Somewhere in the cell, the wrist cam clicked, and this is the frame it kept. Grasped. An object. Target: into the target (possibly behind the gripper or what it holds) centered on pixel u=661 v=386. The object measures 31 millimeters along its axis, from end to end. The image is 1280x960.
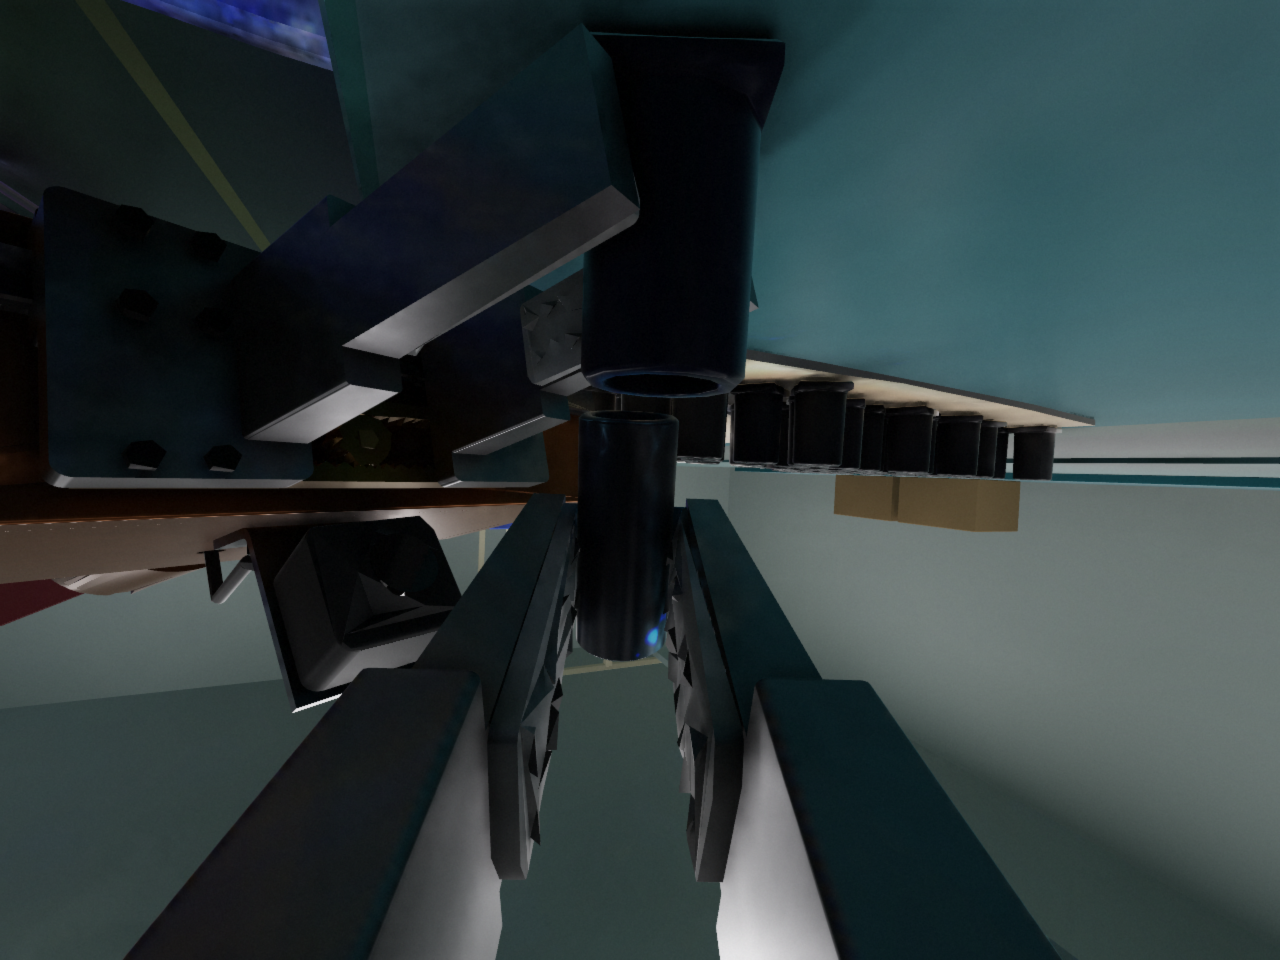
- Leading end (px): (629, 415)
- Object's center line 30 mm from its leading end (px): (621, 630)
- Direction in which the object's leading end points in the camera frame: [0.04, -0.97, -0.23]
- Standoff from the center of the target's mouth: 3.3 mm
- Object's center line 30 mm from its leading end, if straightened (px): (618, 652)
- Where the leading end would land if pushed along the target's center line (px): (630, 388)
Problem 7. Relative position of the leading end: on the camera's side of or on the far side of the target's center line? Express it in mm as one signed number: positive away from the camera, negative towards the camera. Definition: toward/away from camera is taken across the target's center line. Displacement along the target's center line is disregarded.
3.0
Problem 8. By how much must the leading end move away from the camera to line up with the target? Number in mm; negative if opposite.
-3.0
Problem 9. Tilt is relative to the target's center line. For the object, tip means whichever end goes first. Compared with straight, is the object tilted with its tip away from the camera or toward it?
It's tilted with its tip toward the camera.
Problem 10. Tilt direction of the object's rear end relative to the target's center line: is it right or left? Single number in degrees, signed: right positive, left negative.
0
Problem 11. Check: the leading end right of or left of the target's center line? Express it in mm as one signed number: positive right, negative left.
-3.7
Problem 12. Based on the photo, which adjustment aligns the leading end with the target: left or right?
Right
